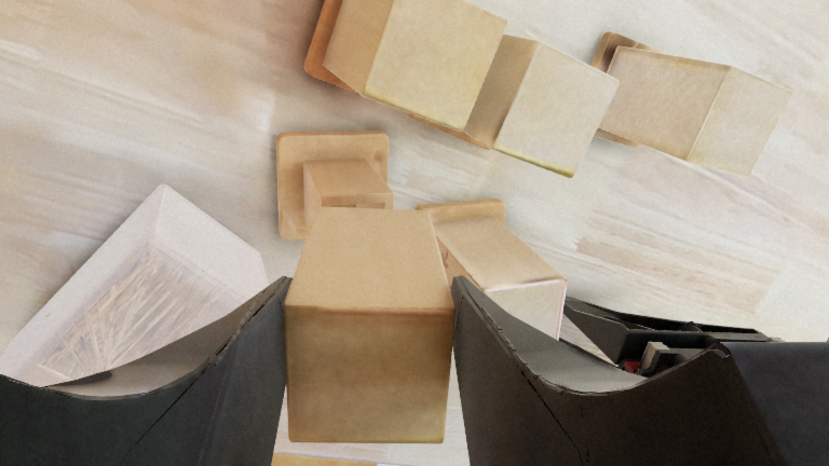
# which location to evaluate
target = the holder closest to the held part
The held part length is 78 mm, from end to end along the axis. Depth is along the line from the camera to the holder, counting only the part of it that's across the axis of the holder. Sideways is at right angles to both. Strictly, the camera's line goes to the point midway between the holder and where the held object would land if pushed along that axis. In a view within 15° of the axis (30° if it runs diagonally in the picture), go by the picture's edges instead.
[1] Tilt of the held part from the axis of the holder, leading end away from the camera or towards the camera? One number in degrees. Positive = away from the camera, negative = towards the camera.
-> +11

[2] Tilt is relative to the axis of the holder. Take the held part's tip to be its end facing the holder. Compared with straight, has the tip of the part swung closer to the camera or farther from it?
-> farther

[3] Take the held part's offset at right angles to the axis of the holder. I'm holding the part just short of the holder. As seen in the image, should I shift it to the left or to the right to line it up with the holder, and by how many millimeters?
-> To the right, 1 mm

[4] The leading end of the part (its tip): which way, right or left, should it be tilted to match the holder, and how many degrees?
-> Left, 12°

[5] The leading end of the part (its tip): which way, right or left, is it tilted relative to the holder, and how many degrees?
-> Right, 12°

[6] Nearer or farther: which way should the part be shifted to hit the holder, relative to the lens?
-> Nearer

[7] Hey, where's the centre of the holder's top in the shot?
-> [358, 228]

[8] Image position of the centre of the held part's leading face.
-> [372, 259]

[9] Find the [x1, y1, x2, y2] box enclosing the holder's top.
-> [321, 191, 395, 263]

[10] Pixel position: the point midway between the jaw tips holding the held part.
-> [372, 271]

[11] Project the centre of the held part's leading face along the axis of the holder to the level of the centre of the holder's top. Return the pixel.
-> [357, 233]

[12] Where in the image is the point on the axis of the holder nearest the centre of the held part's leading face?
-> [373, 253]
